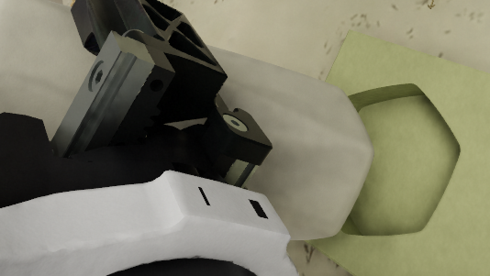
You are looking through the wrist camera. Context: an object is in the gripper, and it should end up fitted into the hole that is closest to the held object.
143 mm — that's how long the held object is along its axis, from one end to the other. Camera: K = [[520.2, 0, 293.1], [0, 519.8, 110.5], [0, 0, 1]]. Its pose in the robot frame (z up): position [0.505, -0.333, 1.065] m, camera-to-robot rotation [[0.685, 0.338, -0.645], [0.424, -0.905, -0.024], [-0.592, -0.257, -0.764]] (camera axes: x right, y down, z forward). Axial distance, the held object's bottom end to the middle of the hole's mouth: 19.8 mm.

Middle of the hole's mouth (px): (378,158)
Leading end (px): (309,164)
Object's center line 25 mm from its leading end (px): (270,151)
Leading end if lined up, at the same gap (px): (357,150)
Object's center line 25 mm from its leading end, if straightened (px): (275,153)
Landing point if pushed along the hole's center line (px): (332,171)
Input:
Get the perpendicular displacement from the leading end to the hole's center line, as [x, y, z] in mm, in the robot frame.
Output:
[20.2, 15.8, 0.0]
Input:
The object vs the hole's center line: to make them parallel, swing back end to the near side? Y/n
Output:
Yes
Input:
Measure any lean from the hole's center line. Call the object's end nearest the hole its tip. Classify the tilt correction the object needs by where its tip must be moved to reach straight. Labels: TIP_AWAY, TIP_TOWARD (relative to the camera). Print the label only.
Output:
TIP_AWAY
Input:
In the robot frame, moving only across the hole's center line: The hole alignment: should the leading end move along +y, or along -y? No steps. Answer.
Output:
+y
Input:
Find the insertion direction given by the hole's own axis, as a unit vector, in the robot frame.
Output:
[0.00, 0.00, -1.00]
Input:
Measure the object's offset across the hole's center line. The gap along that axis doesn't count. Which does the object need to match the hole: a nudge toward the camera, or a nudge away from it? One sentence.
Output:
It needs a nudge toward the camera.
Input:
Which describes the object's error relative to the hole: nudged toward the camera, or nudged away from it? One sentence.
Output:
It's nudged away from the camera.
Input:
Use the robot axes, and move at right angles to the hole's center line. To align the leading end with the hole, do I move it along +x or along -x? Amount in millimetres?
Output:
20.2 mm +x
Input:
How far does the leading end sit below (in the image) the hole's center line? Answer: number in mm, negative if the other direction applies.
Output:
13.1
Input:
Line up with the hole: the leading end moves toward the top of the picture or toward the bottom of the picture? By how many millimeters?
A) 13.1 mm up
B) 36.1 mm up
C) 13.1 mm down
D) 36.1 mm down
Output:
A
